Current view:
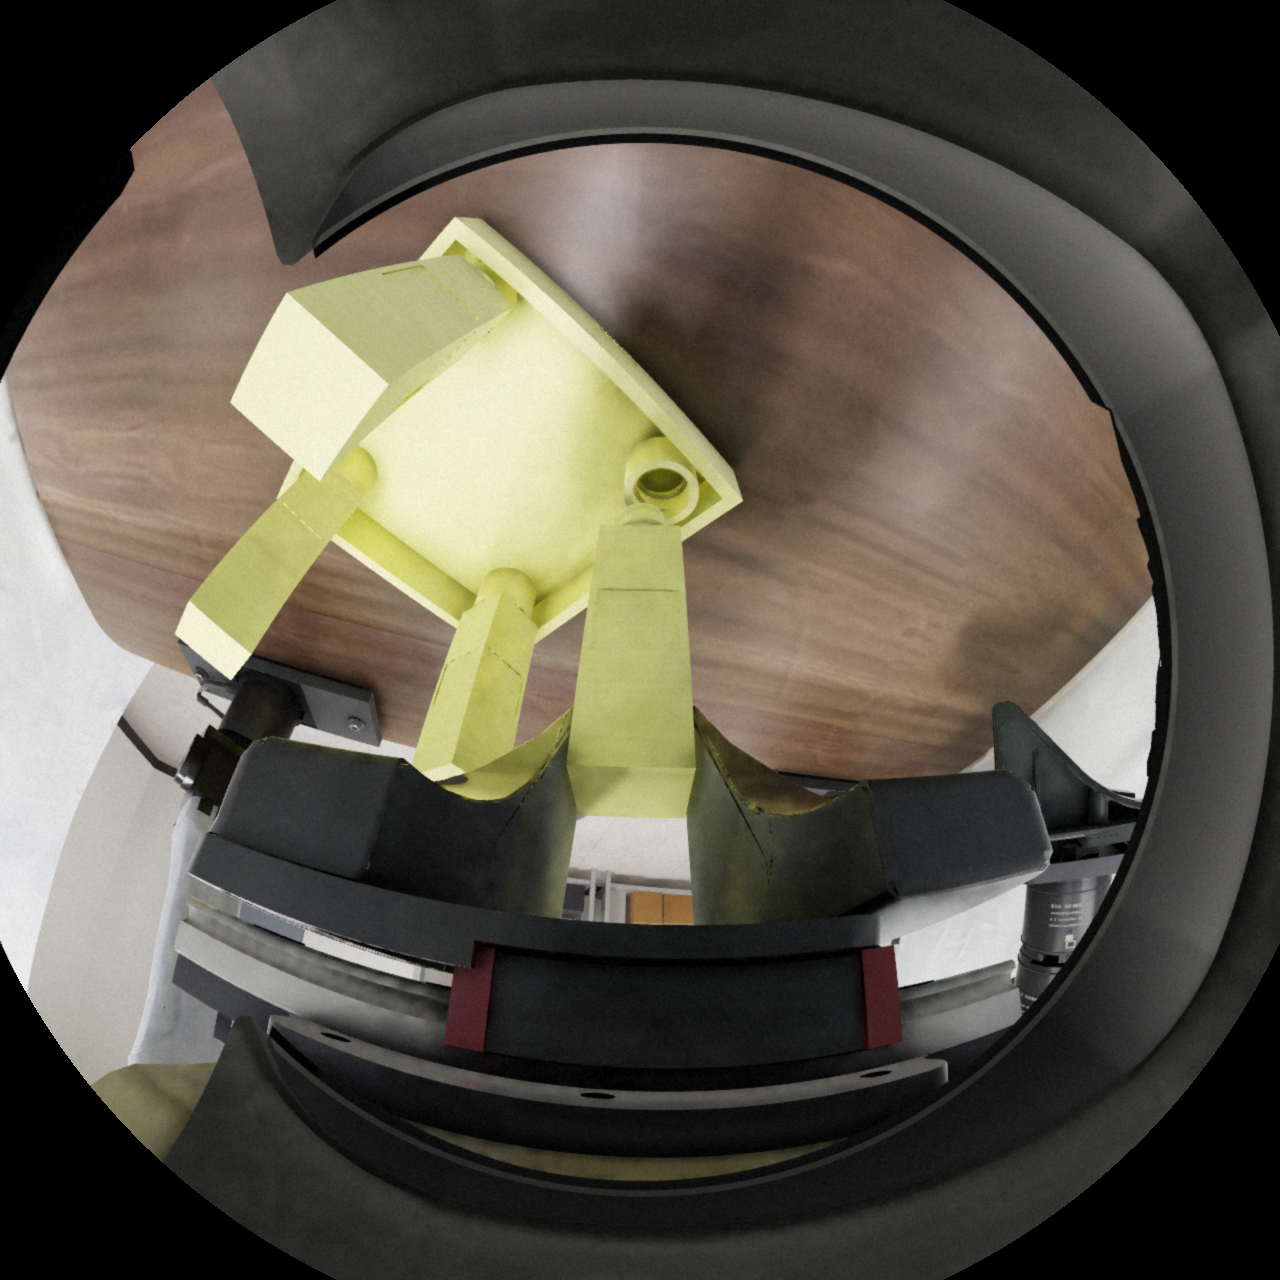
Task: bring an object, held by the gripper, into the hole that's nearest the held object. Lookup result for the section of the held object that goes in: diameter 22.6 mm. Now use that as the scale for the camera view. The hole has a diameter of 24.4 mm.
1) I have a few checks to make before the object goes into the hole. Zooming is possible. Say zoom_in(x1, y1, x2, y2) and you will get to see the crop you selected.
zoom_in(540, 430, 830, 720)
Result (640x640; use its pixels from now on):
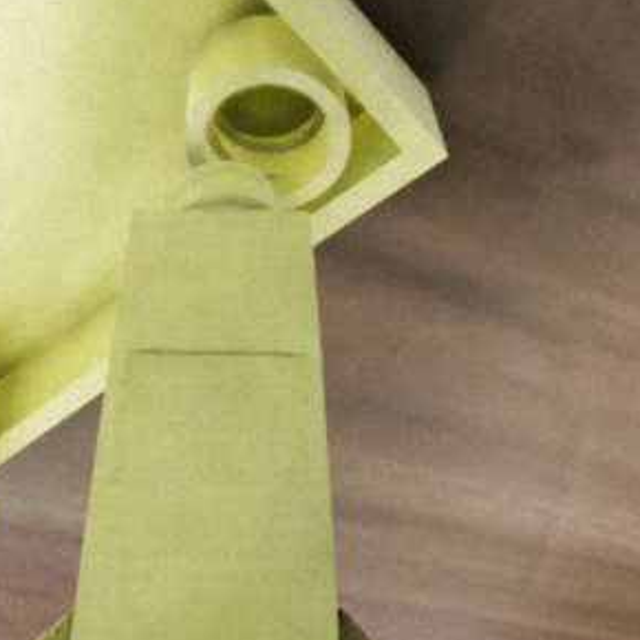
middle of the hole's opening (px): (267, 141)
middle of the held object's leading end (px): (224, 202)
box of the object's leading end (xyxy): [171, 157, 277, 245]
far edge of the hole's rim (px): (267, 196)
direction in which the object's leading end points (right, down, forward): [0.02, -0.72, 0.69]
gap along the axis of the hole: 4 mm
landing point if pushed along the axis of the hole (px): (225, 191)

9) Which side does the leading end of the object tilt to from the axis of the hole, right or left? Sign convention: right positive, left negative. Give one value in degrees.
0

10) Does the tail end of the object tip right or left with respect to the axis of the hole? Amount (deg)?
0°

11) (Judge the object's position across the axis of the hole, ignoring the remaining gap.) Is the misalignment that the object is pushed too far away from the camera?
Yes

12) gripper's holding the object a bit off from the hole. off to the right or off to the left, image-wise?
to the left

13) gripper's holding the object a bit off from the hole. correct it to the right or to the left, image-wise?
to the right

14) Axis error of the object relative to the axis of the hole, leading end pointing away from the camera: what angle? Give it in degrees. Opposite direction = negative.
0
